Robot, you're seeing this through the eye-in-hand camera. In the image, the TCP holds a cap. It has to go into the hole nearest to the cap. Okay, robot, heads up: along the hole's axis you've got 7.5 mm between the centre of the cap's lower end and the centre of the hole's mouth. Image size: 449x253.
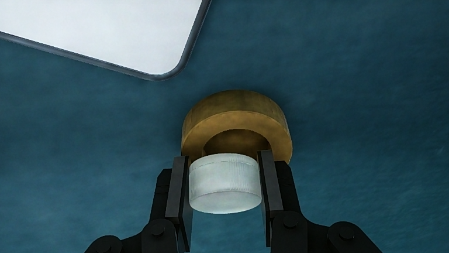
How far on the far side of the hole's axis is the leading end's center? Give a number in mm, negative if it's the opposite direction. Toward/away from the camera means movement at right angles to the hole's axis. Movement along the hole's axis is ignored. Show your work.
Leading end at (223, 167), hole at (236, 155)
Gap along the axis ≈ 7.5 mm
Pushed straight in, it lands at (223, 155)
Its miss has a component of 0.8 px to the near side
Scale that way ≈ 1.55 px/mm
Offset = 0.8 / 1.55 = 0.5 mm
Answer: -0.5
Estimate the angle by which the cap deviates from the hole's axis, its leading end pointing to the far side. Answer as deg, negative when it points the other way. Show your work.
Leading end at (223, 167)
10 mm back along its center line: (224, 188)
If it were straight, that would be at (224, 184)
The difference has a component of 5.5 px to the far side
At about 1.55 px/mm, that's 5.5 / 1.55 = 3.5 mm
Its tail end leans asin(3.5 / 10) = 20° that way, so its leading end points to the near side
Answer: -20
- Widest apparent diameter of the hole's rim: 70 px
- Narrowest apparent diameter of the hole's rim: 50 px
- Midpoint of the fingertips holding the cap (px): (224, 177)
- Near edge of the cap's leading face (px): (221, 153)
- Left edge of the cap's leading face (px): (189, 169)
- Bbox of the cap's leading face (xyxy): [189, 152, 257, 180]
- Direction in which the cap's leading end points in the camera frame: [-0.05, -0.87, 0.48]
